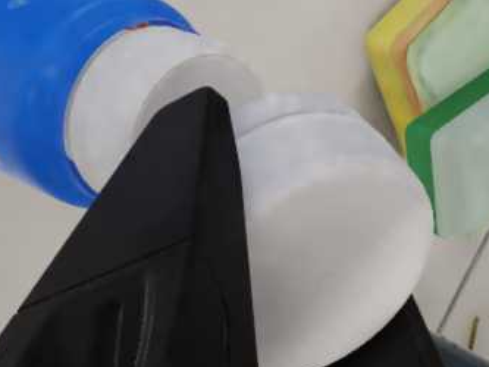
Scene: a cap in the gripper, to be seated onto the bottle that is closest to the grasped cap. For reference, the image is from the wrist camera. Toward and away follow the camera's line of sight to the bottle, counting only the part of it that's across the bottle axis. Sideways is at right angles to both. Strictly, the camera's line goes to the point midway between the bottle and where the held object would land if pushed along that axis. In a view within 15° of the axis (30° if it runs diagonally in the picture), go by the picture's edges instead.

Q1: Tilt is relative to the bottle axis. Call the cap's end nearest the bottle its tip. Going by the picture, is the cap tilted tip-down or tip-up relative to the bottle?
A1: tip-up
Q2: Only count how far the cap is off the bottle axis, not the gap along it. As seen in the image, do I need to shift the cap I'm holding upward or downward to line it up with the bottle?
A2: upward
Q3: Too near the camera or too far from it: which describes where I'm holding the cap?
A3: Too near the camera.
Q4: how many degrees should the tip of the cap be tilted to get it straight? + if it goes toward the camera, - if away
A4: +7.0°
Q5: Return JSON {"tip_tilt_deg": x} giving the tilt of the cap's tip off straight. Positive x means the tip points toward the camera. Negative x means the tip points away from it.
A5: {"tip_tilt_deg": -7.0}
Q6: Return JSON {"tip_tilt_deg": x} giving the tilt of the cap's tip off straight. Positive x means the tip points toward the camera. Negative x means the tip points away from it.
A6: {"tip_tilt_deg": -7.0}
